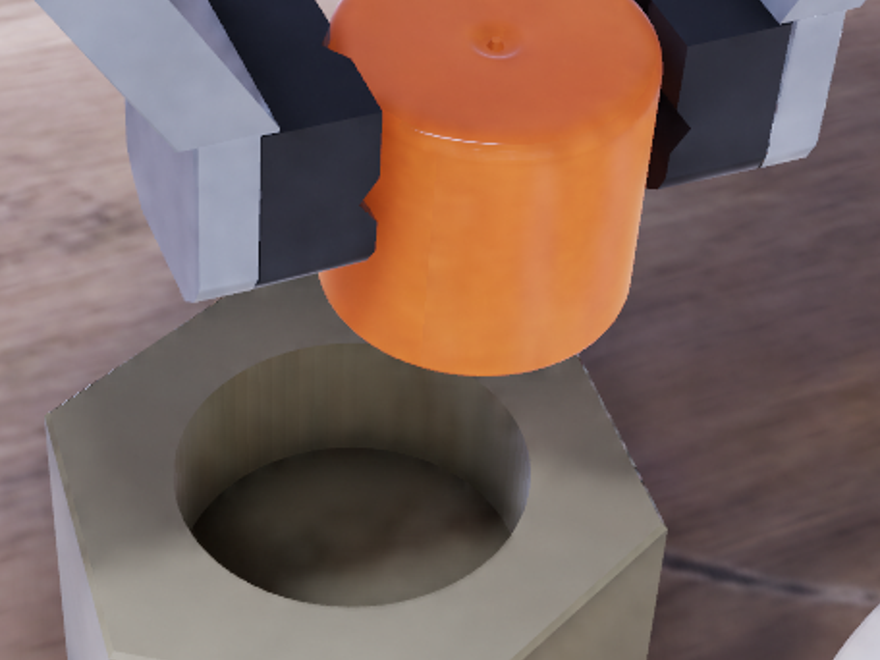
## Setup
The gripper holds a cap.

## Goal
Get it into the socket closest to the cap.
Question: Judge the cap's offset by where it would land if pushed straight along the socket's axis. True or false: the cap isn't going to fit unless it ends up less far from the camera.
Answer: True
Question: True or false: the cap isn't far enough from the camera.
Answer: False
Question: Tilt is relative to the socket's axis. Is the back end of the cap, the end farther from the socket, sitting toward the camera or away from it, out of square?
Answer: Toward the camera
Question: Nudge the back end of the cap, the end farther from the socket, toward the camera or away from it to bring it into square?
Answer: Away from it
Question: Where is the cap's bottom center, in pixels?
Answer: (474, 261)
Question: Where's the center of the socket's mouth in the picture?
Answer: (353, 467)
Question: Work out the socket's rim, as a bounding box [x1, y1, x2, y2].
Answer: [173, 343, 530, 607]
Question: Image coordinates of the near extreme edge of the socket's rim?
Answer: (343, 607)
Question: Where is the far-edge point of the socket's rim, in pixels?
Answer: (363, 343)
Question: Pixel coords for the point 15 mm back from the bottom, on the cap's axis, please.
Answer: (487, 128)
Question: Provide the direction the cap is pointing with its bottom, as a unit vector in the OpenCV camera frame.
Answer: [-0.12, 0.74, 0.66]
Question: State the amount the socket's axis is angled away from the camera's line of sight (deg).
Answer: 43
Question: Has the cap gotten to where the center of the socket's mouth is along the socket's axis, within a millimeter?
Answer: no
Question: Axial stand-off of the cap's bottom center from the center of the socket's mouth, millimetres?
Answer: 25.4 mm
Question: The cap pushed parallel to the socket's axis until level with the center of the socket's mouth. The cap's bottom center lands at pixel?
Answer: (460, 466)
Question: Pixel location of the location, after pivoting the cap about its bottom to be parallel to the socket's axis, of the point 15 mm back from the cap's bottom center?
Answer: (484, 124)
